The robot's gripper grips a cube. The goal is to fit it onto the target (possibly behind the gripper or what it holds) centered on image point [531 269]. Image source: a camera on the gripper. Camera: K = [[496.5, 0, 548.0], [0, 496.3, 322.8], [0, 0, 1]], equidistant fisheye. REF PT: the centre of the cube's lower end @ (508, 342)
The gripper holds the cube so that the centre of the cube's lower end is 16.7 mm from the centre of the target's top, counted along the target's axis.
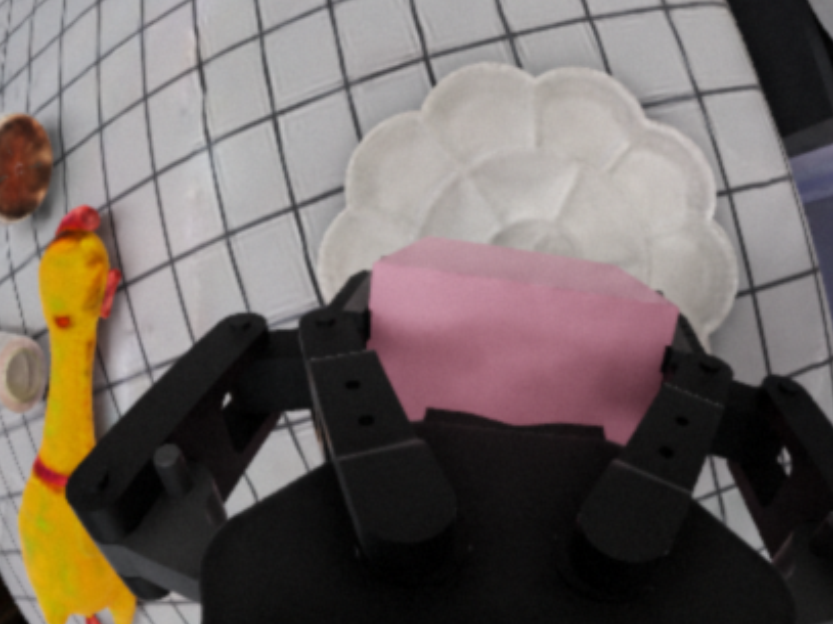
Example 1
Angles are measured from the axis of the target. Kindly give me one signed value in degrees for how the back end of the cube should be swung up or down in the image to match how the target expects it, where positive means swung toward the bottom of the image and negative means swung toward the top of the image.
-7°

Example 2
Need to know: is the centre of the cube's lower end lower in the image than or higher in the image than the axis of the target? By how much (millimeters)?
26.2 mm lower

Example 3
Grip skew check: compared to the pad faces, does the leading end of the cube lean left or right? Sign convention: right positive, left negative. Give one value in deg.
0

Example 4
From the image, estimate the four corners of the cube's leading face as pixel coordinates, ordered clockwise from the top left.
(426, 235), (618, 265), (582, 436), (408, 412)

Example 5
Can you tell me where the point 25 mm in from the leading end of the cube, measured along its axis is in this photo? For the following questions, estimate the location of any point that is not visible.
(507, 364)

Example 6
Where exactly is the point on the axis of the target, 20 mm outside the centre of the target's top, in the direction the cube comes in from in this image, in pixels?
(533, 271)

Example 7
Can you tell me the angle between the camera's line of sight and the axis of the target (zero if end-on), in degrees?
2

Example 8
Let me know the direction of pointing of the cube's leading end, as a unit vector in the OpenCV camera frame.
[-0.06, -0.25, 0.97]

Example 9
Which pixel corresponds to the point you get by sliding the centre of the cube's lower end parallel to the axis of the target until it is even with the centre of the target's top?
(508, 335)

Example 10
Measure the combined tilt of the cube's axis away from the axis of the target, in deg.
7
